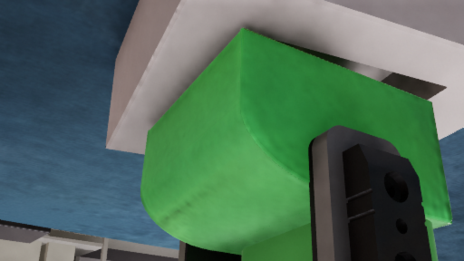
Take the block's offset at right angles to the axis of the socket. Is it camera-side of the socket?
Yes.

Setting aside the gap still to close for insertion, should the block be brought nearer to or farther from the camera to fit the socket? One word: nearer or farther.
farther

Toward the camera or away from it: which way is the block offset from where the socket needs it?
Toward

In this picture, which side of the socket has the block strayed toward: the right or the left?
It has strayed toward the left.

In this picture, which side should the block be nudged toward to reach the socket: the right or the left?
It should be nudged toward the right.

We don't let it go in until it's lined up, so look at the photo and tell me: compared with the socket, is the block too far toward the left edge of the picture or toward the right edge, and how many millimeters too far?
Toward the left edge, 4 mm

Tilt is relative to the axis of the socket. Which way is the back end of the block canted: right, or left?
It's canted left.

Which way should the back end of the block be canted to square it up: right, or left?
It should be canted right.

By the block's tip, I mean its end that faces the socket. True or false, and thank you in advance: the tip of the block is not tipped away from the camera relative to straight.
False

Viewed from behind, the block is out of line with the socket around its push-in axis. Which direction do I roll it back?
Counterclockwise

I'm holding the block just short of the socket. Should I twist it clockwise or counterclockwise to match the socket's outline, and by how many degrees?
Counterclockwise, 5 degrees.
